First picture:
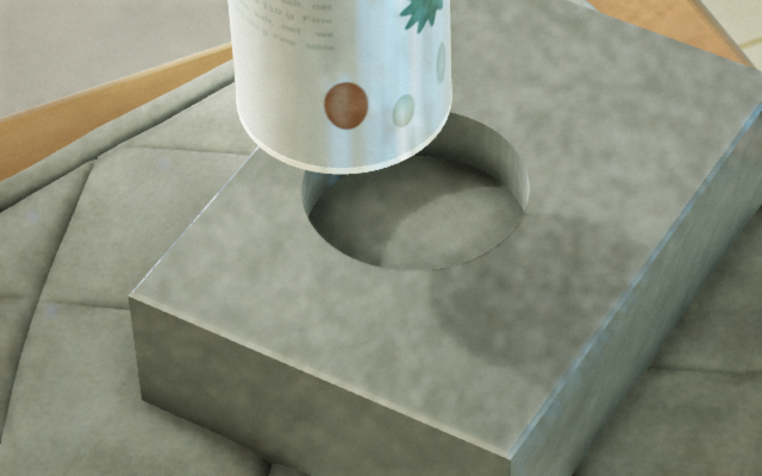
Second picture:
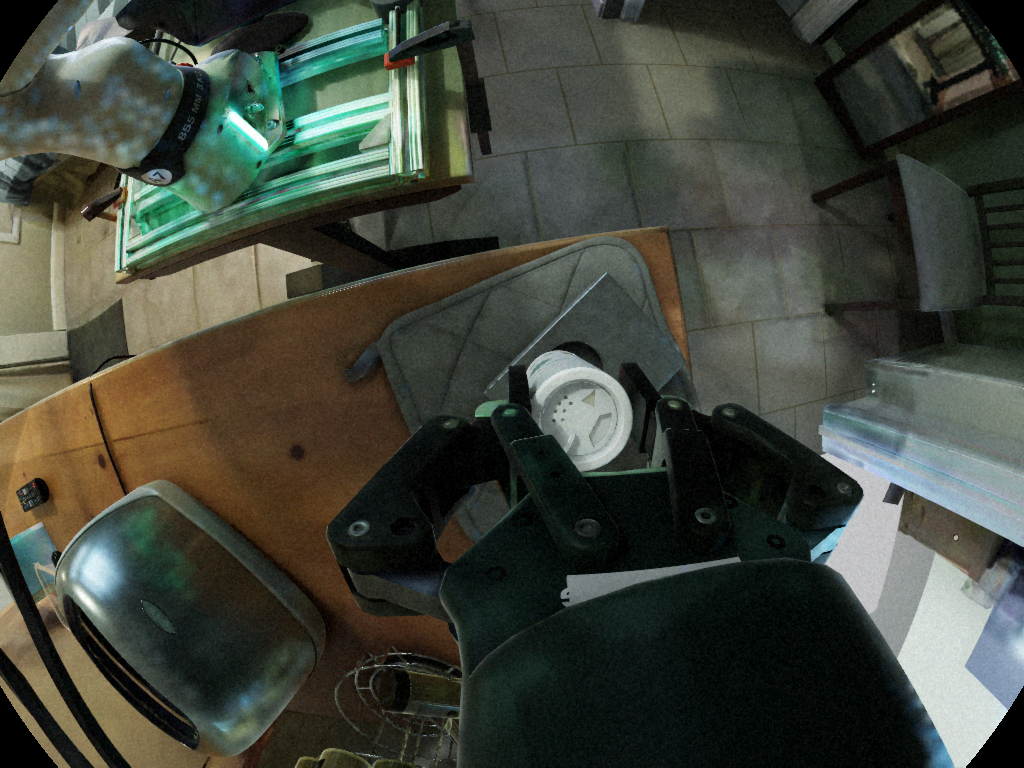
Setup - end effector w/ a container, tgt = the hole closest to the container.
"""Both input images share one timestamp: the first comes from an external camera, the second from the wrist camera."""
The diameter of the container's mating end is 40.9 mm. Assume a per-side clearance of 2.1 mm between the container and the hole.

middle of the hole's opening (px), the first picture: [415, 187]
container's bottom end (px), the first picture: [344, 99]
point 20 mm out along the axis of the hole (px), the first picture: [413, 114]
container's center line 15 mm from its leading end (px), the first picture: [341, 41]
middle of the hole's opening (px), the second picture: [574, 375]
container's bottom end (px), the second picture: [558, 384]
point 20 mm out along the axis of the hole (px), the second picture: [579, 379]
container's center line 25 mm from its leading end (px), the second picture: [562, 392]
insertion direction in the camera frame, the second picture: [0.01, -0.15, 0.99]
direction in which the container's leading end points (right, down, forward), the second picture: [0.01, -0.17, 0.99]
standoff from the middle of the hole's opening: 29.7 mm
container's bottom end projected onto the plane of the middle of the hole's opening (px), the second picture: [553, 378]
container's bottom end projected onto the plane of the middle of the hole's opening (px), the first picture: [350, 208]
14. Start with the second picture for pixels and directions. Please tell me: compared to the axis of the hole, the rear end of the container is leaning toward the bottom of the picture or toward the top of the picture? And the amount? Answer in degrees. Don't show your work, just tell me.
1 deg down
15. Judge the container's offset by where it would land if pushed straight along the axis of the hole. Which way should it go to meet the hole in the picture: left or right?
Right
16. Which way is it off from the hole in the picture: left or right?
Left
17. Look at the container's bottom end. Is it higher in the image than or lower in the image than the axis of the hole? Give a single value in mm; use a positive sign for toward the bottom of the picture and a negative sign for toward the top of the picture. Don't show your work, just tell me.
2.1
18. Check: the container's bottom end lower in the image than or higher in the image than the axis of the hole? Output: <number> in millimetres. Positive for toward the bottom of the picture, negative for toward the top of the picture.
2.1
